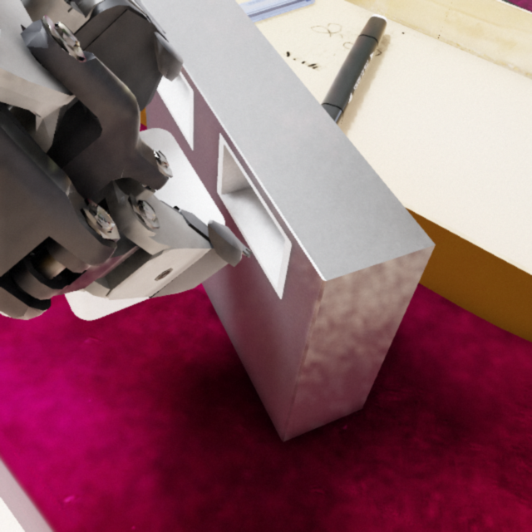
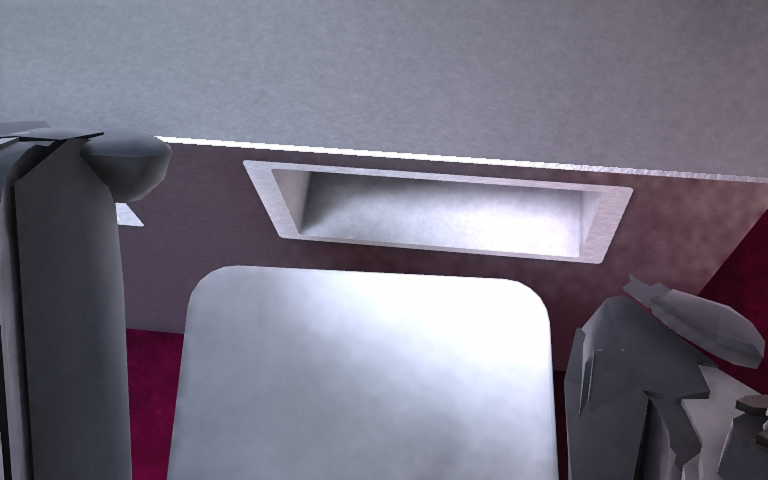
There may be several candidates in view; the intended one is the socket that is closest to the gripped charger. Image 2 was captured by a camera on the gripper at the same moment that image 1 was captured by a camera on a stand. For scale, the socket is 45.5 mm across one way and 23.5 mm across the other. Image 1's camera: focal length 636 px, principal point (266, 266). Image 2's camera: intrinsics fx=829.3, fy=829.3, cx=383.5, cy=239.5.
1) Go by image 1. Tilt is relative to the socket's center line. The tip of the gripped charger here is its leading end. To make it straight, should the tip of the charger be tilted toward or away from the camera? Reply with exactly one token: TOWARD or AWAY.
TOWARD

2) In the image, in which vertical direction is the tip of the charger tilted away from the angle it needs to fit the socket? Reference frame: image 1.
Up

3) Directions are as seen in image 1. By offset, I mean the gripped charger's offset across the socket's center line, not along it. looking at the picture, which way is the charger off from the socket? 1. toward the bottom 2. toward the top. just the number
2

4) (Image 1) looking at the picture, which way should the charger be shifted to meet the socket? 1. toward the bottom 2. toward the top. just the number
1

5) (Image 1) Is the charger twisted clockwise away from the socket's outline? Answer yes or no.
Yes

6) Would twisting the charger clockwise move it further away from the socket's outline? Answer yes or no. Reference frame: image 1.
Yes

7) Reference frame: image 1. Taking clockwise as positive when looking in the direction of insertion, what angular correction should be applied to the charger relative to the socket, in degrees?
-9°
